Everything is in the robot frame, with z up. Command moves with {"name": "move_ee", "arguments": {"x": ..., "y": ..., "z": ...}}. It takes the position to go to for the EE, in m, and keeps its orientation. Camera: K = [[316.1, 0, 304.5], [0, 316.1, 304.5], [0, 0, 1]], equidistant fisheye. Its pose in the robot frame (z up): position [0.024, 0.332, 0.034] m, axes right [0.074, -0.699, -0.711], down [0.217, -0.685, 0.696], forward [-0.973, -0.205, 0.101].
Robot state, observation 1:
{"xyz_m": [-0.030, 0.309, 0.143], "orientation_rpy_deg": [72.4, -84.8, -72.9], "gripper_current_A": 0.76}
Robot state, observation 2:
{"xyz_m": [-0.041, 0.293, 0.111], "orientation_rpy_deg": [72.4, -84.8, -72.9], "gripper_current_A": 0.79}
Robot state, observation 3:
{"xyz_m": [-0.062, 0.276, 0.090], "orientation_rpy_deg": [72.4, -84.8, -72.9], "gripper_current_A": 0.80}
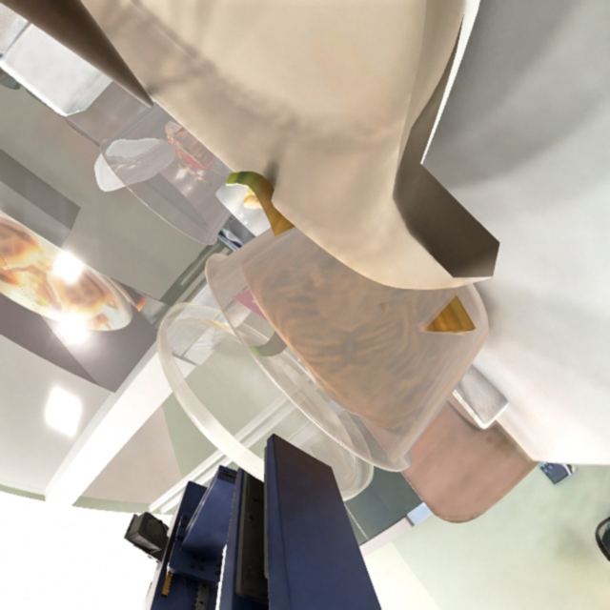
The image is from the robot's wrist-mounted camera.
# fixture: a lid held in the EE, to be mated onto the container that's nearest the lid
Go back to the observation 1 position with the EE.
{"name": "move_ee", "arguments": {"x": -0.030, "y": 0.309, "z": 0.143}}
